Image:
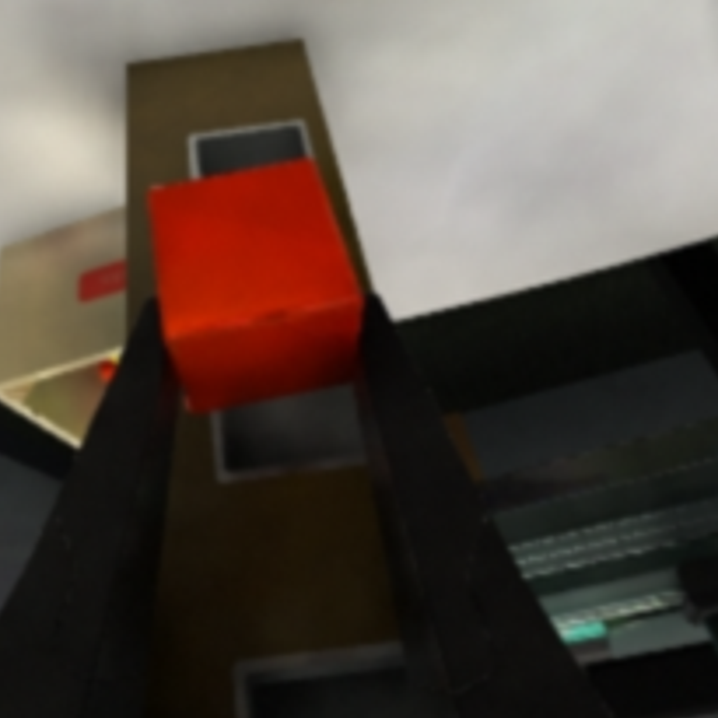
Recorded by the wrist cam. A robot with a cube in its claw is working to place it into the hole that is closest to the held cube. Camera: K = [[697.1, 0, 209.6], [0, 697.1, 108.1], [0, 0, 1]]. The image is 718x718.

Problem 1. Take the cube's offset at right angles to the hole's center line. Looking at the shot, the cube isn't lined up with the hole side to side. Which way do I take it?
Right
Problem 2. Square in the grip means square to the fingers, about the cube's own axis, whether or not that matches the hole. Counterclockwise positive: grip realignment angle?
-11°
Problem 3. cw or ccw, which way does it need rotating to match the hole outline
cw
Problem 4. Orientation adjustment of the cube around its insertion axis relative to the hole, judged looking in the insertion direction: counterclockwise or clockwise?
clockwise
